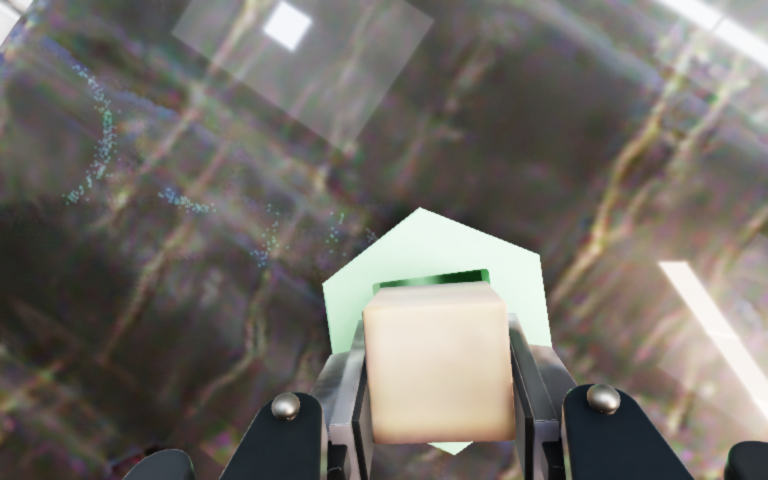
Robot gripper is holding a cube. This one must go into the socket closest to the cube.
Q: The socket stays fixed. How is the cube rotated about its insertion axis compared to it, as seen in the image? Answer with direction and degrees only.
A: clockwise 3.7 degrees
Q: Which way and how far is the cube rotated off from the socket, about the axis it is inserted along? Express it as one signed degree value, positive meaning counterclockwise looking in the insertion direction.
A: -3.7°
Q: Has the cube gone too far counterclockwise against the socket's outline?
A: No
